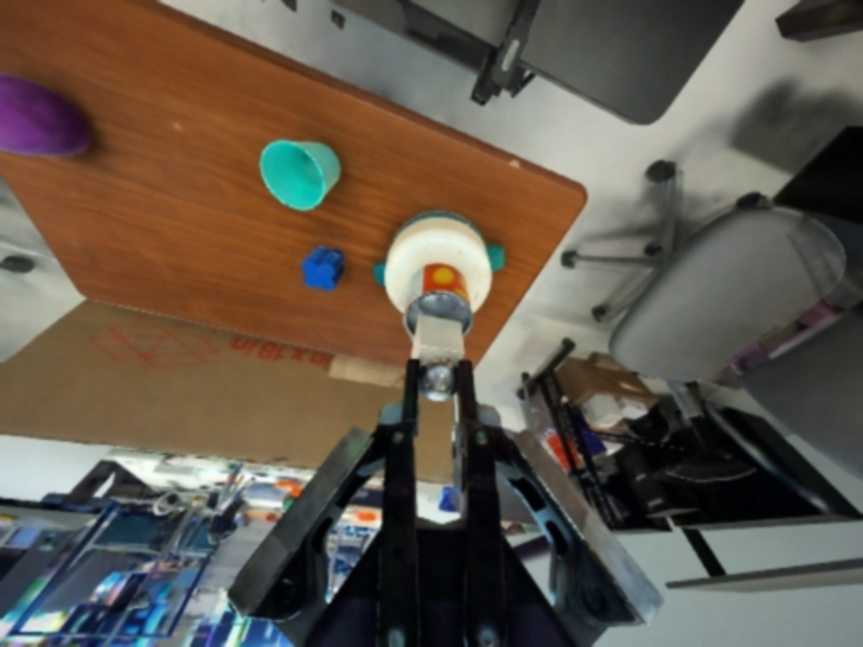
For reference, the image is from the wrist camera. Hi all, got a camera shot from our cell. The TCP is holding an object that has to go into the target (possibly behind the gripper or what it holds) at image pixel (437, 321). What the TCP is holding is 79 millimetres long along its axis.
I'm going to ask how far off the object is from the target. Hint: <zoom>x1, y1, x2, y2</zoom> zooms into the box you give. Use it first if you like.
<zoom>330, 240, 570, 480</zoom>
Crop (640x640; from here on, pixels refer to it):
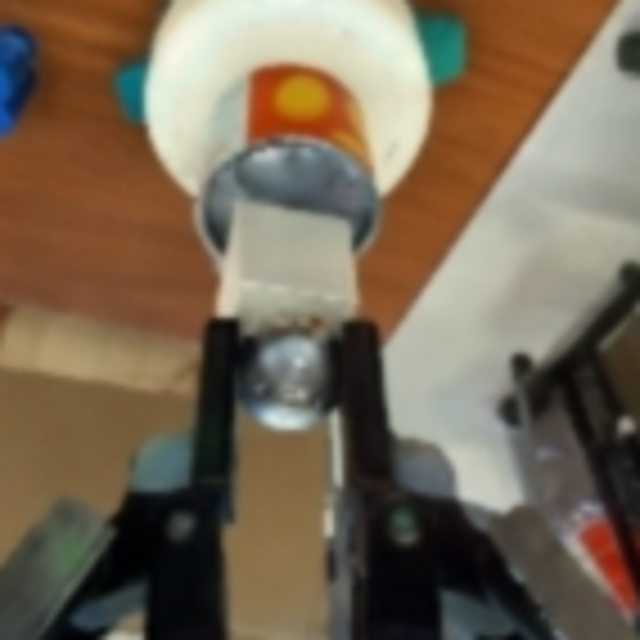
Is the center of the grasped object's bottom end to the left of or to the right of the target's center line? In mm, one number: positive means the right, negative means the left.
-2.1
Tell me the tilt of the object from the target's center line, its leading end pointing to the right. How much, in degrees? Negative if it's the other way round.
-1
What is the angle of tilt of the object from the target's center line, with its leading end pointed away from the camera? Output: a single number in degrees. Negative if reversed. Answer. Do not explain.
21
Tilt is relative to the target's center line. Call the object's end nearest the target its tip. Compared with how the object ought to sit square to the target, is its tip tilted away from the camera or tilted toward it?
Away from the camera
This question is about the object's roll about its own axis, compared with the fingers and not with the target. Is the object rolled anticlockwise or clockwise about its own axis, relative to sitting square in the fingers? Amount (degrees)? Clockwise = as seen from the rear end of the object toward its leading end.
Clockwise, 10 degrees
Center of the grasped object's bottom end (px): (282, 259)
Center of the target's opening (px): (287, 217)
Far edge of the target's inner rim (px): (288, 277)
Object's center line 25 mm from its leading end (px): (284, 292)
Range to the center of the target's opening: 23.4 cm
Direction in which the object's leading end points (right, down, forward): [-0.01, -0.33, 0.95]
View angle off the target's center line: 39 degrees
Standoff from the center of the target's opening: 24.6 mm
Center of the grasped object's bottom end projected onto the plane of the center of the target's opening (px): (281, 211)
